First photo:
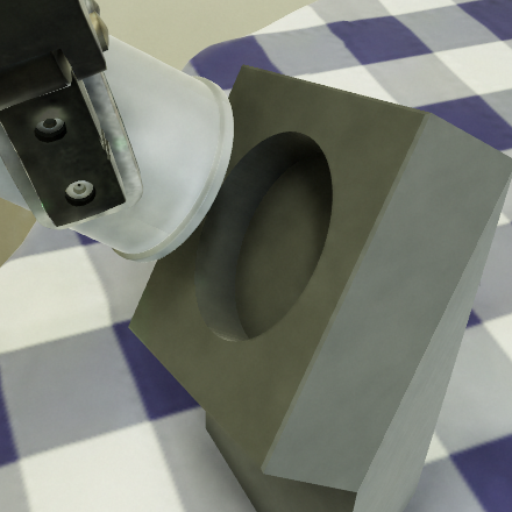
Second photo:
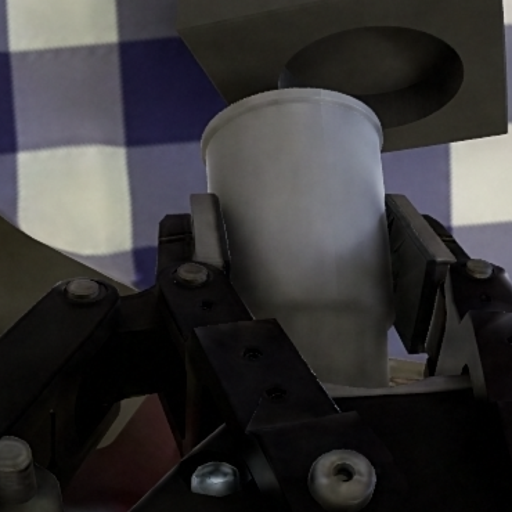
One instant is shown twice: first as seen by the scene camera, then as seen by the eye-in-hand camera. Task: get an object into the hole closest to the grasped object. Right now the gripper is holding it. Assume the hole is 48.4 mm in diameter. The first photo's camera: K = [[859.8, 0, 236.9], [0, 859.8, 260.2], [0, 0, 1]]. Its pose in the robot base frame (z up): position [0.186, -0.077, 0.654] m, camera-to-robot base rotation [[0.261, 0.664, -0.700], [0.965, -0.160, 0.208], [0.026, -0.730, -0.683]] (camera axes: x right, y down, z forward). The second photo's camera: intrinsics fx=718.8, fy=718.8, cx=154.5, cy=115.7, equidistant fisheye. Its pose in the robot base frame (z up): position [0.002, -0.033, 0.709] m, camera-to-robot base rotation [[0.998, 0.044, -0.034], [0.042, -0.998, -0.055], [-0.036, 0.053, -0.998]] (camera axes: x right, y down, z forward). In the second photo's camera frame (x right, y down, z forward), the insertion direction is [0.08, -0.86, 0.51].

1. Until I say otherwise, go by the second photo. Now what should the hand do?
Swing the object's tail end 3.9° to the left and 4.0° away from the viewer, pivoting on its leading end. Move the object 21.1 mm to the right. Then slide it straight in.
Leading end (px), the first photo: (168, 170)
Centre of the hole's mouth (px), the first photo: (257, 234)
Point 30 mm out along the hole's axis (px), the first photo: (141, 189)
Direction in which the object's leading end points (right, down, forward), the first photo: [0.73, 0.31, 0.61]
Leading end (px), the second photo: (291, 142)
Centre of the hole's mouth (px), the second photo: (371, 84)
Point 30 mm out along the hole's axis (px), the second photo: (380, 190)
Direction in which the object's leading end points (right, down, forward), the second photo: [0.03, -0.82, 0.58]
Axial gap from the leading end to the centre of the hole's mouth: 16.1 mm
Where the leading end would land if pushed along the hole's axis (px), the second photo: (290, 88)
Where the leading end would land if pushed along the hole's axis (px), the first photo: (224, 193)
